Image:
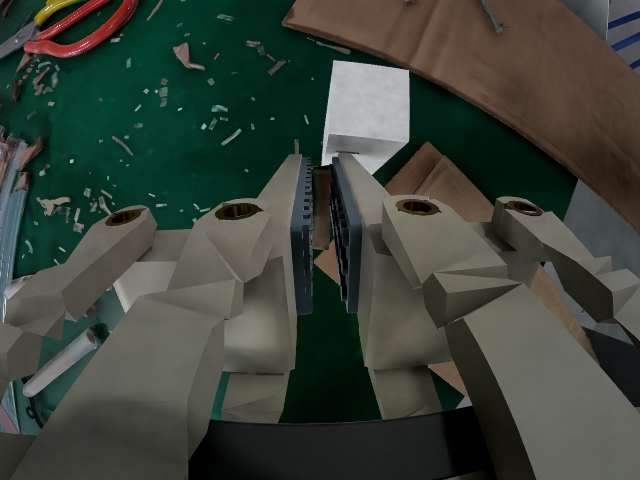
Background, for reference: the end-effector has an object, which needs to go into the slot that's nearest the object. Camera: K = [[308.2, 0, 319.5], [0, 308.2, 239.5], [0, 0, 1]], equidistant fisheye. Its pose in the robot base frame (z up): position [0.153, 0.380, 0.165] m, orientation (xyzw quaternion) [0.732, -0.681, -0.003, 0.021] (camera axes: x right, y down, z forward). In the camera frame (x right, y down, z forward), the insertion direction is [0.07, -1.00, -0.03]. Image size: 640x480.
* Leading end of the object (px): [324, 164]
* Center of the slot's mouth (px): [347, 152]
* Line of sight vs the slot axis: 75.3°
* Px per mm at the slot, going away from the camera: 0.7
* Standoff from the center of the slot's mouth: 6 mm
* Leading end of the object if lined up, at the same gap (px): [346, 167]
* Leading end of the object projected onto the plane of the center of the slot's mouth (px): [325, 148]
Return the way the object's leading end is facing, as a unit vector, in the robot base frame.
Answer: [1.00, 0.00, 0.01]
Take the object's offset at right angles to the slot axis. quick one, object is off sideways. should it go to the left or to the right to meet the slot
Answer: to the right
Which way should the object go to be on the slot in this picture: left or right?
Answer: right
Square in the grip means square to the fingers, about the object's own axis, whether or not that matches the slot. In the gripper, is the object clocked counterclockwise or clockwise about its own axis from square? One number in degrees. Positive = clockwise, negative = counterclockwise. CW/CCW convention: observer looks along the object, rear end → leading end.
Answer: -14.6
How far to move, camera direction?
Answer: 3 mm away from the camera.
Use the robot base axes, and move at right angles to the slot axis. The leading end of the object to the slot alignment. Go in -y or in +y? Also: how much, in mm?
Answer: -y, 8 mm
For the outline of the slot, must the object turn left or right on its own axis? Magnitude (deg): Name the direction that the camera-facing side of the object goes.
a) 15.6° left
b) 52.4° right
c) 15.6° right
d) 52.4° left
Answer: c
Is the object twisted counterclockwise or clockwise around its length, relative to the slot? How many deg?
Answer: Counterclockwise, 15.6°
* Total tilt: 0.5°
